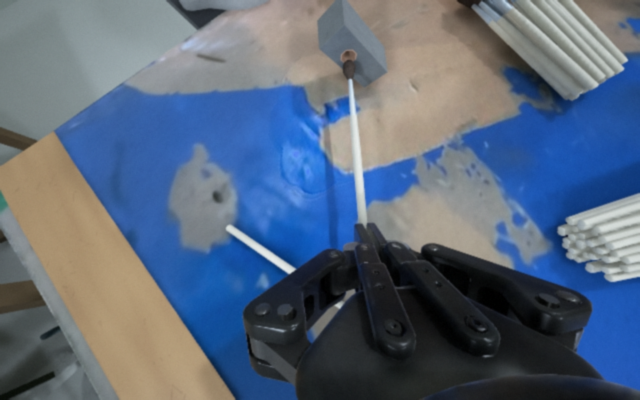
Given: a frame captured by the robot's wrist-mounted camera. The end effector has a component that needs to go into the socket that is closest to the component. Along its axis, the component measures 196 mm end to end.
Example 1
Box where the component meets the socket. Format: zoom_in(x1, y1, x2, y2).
zoom_in(310, 20, 410, 120)
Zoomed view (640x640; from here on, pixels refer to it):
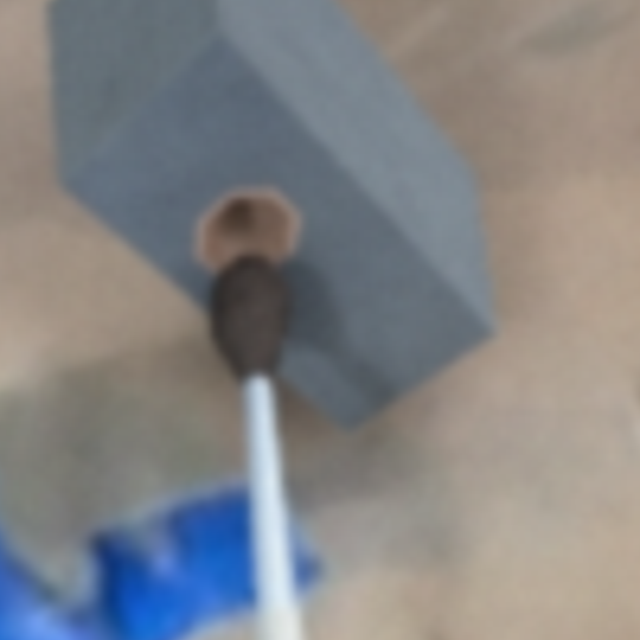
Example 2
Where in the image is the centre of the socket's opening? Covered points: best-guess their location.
x=246, y=235
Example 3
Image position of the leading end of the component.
x=246, y=270
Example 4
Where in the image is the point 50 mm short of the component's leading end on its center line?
x=273, y=567
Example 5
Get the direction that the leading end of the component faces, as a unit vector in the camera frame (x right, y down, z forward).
[-0.05, -0.98, 0.21]
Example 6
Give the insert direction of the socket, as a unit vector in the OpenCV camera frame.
[-0.05, -0.98, 0.22]
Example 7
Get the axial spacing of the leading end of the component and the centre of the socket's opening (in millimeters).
2.5 mm
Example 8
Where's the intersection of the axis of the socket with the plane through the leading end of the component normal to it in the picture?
x=248, y=250
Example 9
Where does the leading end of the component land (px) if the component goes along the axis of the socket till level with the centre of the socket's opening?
x=245, y=257
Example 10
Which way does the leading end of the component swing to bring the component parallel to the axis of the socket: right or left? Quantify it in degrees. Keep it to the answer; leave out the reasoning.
0°
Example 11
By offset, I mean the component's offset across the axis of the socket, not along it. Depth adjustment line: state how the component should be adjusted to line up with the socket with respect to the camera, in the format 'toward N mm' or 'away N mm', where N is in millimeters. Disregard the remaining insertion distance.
toward 3.6 mm
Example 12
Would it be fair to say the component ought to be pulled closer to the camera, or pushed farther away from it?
pulled
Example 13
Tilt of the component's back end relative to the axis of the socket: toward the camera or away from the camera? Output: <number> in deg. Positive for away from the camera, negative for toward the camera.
0
